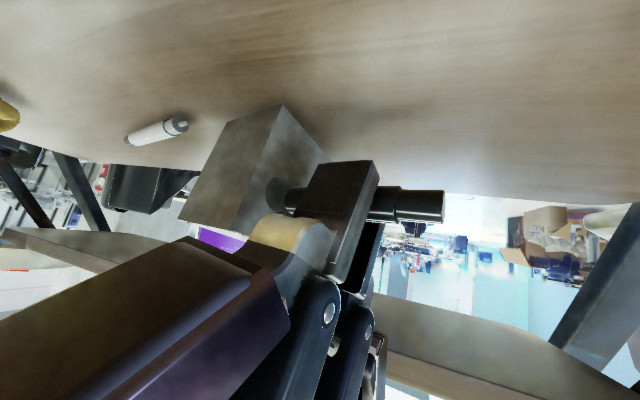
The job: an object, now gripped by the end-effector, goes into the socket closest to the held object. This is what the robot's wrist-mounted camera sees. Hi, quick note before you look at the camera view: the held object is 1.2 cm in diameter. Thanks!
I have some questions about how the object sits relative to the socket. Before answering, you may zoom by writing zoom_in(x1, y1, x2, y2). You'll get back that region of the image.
zoom_in(220, 140, 320, 240)
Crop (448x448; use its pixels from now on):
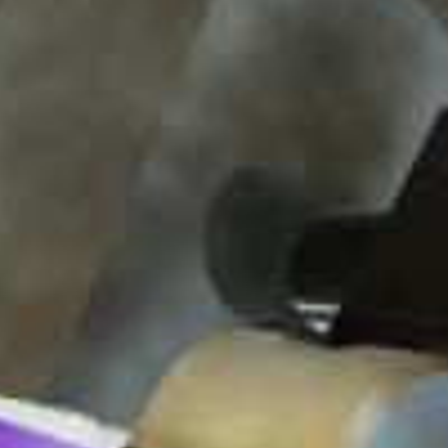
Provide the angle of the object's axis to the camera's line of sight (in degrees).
47°
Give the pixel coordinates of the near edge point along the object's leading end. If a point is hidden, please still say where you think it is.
(286, 270)
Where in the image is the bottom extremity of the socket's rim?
(263, 321)
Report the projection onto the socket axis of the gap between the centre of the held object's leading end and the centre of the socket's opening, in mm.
10 mm
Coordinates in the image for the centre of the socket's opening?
(265, 242)
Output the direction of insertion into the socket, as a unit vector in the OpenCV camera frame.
[-0.81, -0.03, 0.58]
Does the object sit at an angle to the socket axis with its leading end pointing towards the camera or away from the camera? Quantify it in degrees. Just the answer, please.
Away, 1°
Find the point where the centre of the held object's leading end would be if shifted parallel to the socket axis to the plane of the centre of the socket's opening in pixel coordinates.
(258, 267)
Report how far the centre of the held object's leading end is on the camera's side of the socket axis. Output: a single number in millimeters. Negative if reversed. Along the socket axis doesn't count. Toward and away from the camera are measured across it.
1
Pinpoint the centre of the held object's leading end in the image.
(331, 270)
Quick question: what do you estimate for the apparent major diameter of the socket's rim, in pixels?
158 px
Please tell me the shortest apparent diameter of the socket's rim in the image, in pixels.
117 px
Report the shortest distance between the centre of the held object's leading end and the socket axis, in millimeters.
3 mm
